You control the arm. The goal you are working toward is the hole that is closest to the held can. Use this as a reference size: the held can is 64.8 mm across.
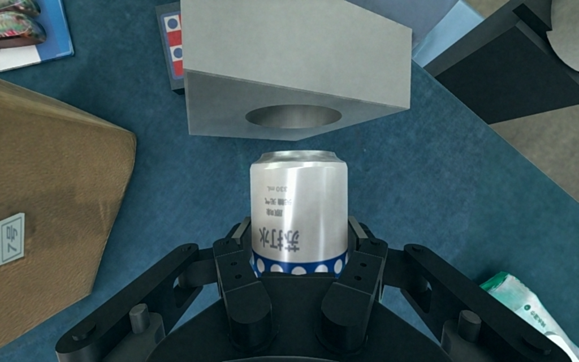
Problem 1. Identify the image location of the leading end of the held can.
(298, 153)
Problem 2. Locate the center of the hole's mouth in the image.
(293, 119)
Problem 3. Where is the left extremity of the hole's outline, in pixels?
(246, 119)
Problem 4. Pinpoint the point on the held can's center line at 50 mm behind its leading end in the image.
(299, 226)
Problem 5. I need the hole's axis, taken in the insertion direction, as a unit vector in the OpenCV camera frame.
[-0.01, -1.00, -0.06]
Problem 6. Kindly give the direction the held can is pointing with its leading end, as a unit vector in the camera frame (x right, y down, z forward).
[-0.01, -1.00, -0.05]
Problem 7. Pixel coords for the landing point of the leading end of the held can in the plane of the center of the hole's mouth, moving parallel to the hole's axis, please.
(297, 116)
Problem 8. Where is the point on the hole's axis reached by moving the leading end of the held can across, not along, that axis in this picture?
(293, 154)
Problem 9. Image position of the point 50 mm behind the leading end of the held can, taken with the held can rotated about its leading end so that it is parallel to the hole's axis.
(298, 226)
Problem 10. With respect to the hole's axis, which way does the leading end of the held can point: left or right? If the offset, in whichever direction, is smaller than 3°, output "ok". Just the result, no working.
ok
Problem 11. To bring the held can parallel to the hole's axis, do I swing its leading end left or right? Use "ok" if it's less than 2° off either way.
ok
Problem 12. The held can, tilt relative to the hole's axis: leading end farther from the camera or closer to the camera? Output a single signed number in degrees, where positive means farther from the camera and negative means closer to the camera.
0.6
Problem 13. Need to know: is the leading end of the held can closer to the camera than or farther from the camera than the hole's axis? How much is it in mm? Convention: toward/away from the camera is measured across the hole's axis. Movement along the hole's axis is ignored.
Unclear from this view: probably between 14.0 mm closer and 1.0 mm closer. A closer look or another angle would help.
